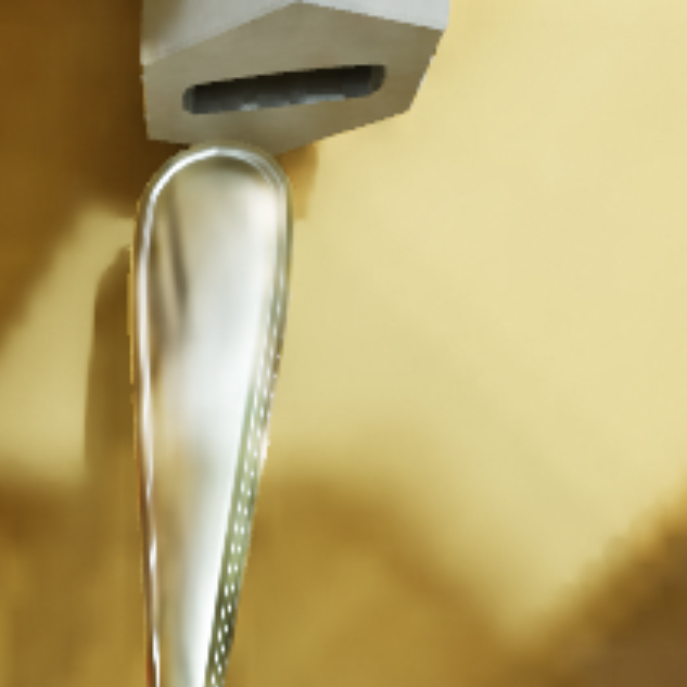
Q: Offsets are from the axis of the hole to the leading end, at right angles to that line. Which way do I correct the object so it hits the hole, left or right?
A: right
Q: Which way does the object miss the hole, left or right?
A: left
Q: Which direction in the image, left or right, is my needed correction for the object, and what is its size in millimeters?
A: Right, 8 mm
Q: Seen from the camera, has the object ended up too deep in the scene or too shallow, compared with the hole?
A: Too deep
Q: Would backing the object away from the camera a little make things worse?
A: Yes
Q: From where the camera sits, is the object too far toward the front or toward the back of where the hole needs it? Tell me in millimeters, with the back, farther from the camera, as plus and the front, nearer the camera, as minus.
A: +7 mm
